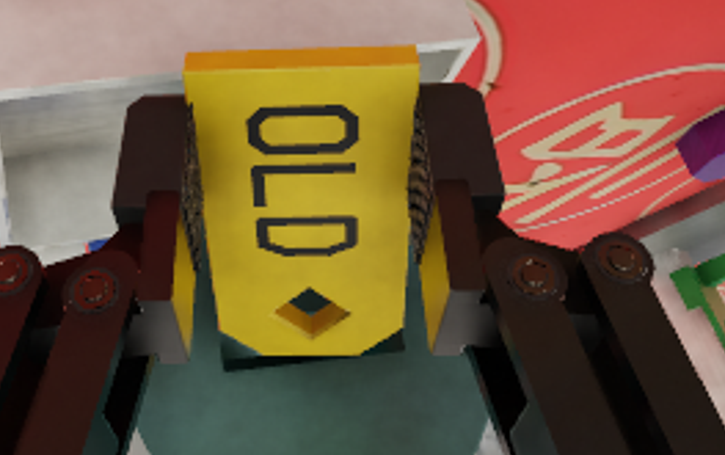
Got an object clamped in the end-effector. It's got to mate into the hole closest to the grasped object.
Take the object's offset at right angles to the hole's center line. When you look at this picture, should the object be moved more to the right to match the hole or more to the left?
right
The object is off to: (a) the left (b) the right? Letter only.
a
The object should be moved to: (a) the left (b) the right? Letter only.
b
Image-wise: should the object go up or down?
Up
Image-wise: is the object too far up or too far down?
Too far down
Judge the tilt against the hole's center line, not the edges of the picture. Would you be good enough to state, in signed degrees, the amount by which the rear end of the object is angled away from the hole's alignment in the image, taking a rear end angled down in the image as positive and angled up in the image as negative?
-21°
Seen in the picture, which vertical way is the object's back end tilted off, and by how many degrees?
Up, 21°
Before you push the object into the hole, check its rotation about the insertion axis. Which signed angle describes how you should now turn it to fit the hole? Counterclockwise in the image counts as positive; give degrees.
+12°
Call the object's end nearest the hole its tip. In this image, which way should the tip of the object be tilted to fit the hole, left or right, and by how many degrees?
Left, 12 degrees
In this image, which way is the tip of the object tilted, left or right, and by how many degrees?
Right, 12 degrees
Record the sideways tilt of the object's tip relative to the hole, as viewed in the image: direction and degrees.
Right, 12°
